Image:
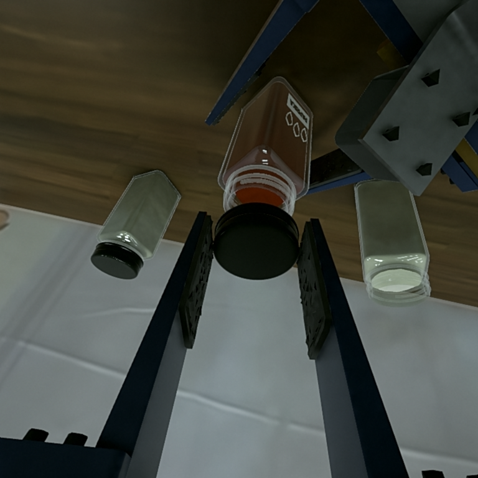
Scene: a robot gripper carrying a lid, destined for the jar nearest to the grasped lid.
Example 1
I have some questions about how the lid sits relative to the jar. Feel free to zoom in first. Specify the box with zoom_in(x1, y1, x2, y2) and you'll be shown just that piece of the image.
zoom_in(180, 110, 340, 270)
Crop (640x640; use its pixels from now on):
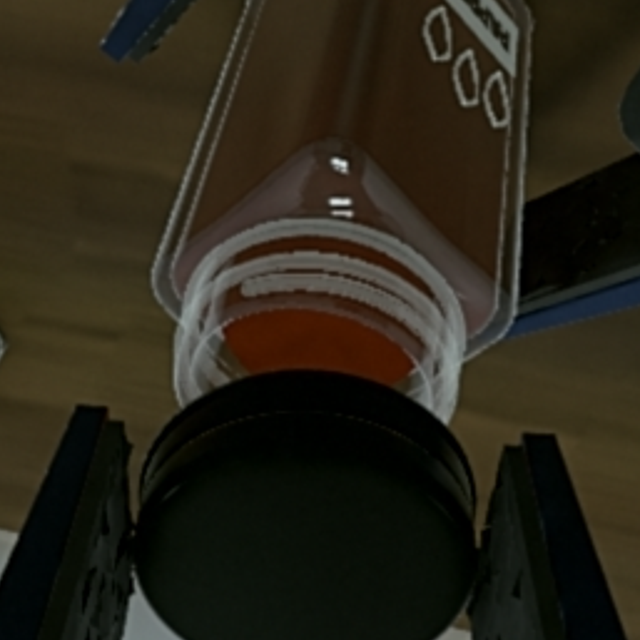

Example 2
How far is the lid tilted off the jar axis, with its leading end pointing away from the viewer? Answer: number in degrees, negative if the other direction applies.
11

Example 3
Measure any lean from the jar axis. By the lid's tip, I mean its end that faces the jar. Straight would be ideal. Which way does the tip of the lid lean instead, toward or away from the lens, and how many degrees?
Away from the lens, 11°

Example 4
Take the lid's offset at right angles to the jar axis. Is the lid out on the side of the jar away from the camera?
Yes

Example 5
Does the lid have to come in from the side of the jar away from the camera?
Yes

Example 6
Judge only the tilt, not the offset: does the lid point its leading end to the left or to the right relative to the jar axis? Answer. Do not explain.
left

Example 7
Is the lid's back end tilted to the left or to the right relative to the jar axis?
right

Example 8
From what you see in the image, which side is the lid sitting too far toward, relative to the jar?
The right

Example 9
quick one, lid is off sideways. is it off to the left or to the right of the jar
to the right
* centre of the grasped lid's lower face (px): (305, 503)
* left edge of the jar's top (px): (171, 377)
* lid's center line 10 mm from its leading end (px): (302, 561)
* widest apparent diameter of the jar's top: 276 px
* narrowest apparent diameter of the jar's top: 187 px
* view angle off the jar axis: 48°
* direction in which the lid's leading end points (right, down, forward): [0.08, -0.68, 0.72]
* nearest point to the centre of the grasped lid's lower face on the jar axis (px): (289, 488)
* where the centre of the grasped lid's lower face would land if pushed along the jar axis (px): (321, 418)
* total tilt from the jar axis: 12°
